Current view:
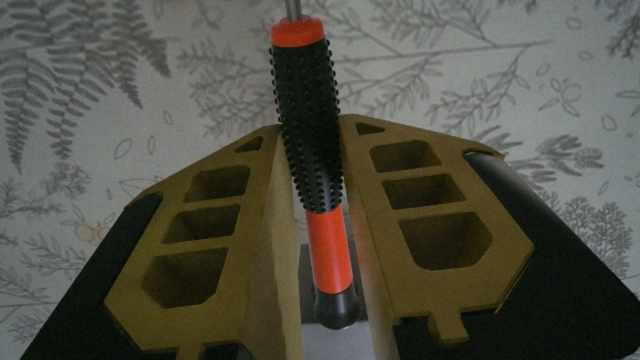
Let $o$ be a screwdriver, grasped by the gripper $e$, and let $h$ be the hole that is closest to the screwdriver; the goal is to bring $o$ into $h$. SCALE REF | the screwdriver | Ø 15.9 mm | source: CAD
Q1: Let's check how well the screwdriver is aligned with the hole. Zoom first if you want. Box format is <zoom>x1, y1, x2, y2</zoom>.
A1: <zoom>250, 130, 480, 360</zoom>
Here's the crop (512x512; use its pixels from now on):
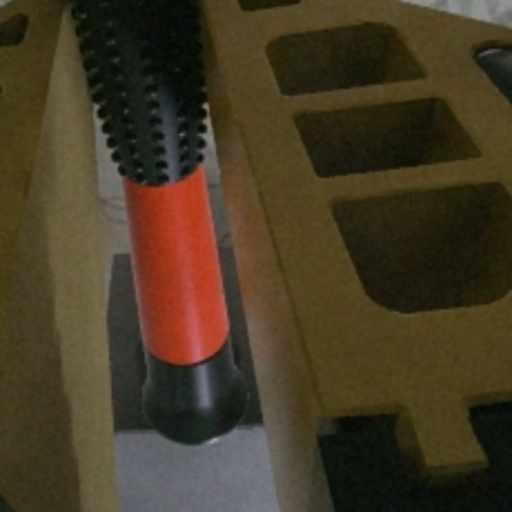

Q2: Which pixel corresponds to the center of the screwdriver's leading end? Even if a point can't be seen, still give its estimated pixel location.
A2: (195, 403)

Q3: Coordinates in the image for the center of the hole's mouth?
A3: (186, 356)

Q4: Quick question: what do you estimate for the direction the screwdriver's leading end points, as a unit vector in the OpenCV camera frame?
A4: [0.11, 0.79, 0.60]

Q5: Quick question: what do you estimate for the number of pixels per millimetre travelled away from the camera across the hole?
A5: 4.9

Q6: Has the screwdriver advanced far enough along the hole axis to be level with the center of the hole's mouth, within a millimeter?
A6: yes

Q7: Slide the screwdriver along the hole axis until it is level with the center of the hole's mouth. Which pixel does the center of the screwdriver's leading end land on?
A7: (196, 405)

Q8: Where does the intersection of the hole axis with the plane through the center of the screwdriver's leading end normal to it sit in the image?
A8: (186, 354)

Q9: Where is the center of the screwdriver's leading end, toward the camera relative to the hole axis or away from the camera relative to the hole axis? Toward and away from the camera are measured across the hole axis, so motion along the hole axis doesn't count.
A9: toward

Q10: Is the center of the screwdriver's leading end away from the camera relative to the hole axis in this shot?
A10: no

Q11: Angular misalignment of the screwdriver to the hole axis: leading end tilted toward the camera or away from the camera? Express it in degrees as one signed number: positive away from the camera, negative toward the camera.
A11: 3.0

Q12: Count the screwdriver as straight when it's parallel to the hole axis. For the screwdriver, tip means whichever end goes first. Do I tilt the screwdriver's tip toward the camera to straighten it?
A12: Yes.

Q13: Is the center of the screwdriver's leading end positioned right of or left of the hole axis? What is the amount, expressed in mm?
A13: 0 mm
